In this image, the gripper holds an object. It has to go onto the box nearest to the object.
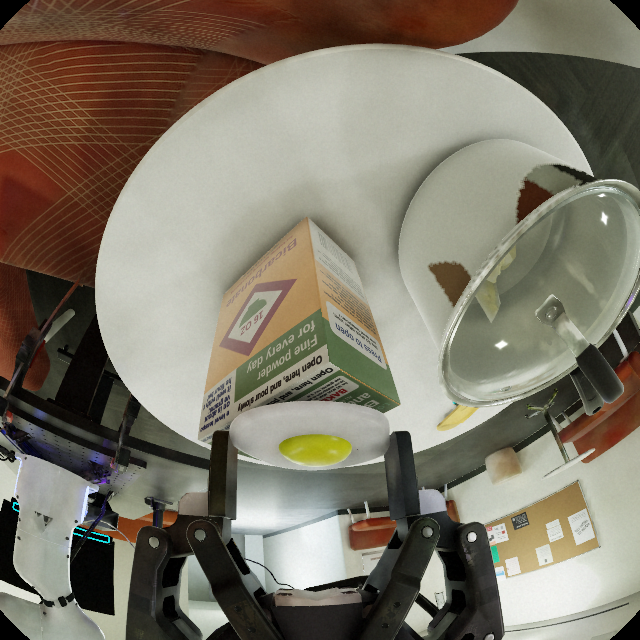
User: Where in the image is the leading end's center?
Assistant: [314, 438]

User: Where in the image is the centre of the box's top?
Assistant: [290, 429]

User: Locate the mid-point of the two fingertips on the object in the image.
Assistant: [311, 427]

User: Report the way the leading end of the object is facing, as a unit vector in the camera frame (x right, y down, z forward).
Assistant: [-0.03, -0.68, 0.73]

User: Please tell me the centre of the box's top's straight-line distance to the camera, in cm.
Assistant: 14.1 cm

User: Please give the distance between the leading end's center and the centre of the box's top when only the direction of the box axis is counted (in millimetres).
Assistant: 8.0 mm

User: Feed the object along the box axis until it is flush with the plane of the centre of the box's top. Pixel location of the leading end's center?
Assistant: [312, 422]

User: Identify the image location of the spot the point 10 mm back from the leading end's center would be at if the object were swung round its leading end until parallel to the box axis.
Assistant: [316, 459]

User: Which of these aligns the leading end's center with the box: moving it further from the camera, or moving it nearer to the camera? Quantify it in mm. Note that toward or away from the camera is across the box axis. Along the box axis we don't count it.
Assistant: further, 4.9 mm

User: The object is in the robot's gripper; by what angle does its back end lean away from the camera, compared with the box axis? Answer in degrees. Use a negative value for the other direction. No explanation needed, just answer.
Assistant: -0.4

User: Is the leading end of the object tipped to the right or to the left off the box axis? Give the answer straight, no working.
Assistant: right

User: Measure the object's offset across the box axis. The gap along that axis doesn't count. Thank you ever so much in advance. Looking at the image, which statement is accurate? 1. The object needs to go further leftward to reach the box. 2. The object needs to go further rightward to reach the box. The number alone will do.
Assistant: 1

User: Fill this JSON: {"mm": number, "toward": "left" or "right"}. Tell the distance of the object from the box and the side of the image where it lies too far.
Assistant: {"mm": 10.2, "toward": "right"}
